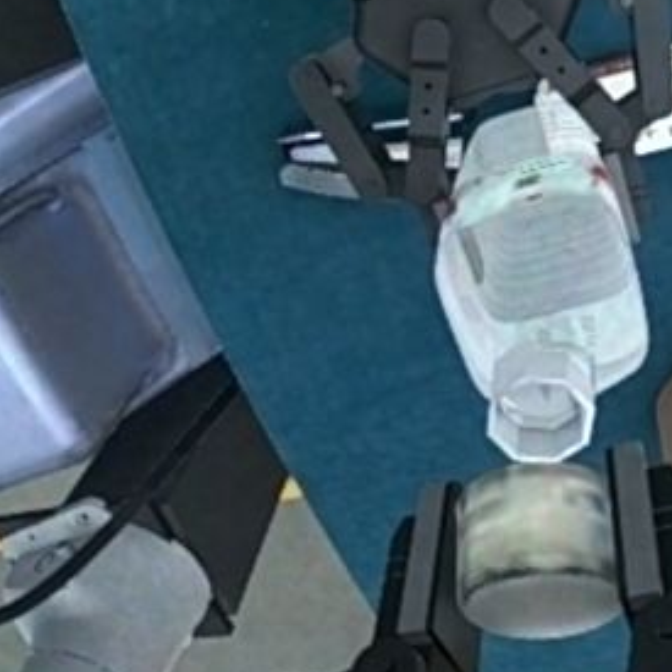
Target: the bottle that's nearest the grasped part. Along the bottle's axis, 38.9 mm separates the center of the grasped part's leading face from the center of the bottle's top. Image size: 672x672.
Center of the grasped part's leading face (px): [539, 508]
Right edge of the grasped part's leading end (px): [622, 504]
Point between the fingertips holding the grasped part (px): [543, 517]
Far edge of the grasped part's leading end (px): [538, 549]
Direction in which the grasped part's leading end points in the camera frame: [-0.02, -0.76, 0.65]
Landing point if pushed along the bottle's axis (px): [539, 399]
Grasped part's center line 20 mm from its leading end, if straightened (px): [539, 583]
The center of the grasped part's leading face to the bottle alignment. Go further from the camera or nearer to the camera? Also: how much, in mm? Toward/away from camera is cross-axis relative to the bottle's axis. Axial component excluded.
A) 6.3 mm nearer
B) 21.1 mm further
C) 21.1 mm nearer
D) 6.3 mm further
D
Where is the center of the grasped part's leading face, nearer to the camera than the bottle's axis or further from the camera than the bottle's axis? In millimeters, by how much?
Nearer, 6.3 mm
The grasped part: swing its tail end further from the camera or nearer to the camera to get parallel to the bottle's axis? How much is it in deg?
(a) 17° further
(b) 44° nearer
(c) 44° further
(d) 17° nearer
d
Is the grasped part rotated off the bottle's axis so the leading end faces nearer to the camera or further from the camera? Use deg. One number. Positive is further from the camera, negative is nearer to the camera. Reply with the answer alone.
-17
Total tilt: 17°
